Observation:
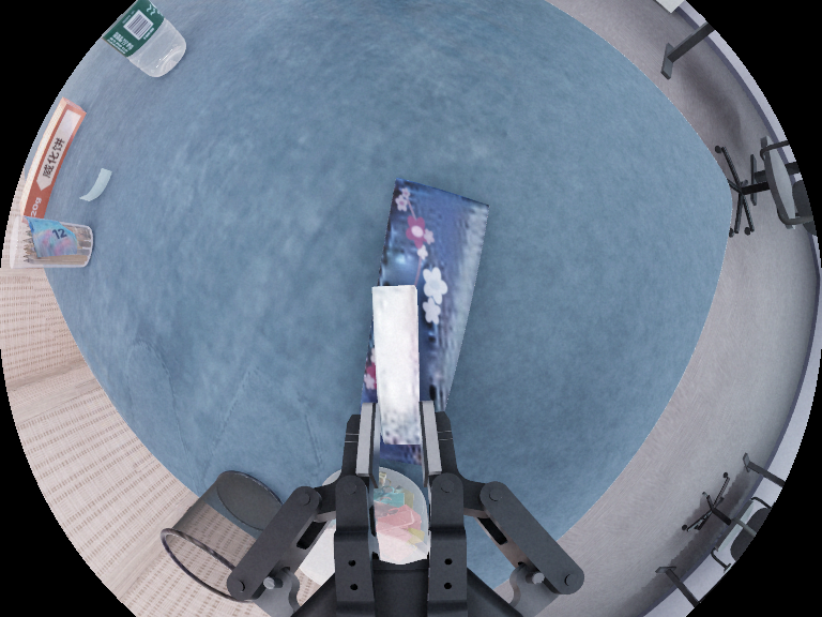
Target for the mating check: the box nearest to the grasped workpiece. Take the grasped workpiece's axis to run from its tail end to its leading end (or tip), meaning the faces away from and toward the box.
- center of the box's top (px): (414, 332)

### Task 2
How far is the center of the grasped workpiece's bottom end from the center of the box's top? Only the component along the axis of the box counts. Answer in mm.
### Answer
Unclear from nearly end-on: probably 4 to 21 mm. A look from the side would help.
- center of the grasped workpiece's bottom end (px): (397, 367)
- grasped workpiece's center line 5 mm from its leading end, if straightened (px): (397, 369)
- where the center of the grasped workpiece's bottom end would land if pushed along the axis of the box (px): (398, 358)
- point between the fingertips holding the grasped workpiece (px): (398, 423)
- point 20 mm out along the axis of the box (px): (414, 339)

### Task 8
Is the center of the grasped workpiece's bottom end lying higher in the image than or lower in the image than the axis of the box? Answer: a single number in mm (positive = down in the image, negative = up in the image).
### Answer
14.6

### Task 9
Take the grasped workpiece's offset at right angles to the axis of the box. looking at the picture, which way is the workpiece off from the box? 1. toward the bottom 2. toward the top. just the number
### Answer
1

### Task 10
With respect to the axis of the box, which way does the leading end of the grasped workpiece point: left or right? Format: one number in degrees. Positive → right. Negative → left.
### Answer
-1
